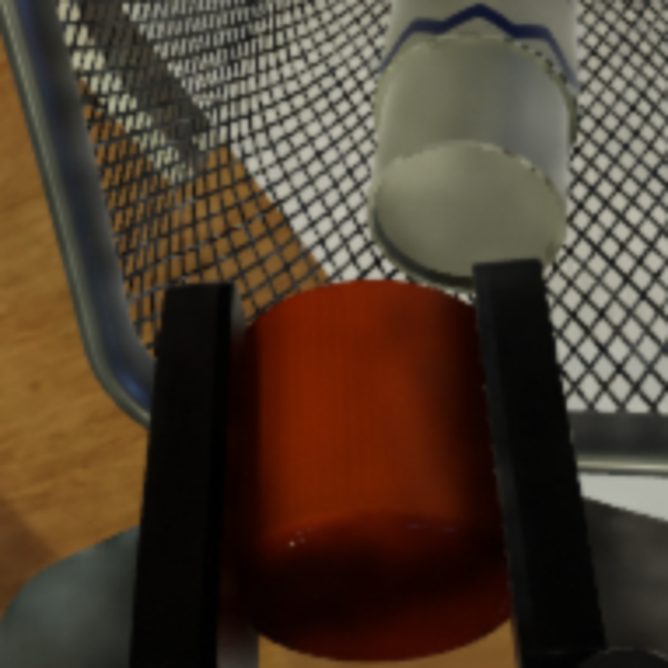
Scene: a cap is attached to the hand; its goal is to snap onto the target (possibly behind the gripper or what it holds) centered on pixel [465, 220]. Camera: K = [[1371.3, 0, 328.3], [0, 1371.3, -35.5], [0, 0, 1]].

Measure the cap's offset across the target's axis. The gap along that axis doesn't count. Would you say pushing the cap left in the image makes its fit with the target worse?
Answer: Yes
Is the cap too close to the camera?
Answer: Yes.
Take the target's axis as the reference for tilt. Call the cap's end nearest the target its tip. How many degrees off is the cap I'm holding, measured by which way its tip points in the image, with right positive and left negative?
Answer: -10°
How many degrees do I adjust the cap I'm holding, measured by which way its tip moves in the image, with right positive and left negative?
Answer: 10°
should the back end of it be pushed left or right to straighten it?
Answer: left
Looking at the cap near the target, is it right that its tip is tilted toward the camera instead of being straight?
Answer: Yes
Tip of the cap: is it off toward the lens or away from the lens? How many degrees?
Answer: Toward the lens, 8°
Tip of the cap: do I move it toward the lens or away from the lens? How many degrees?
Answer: Away from the lens, 8°
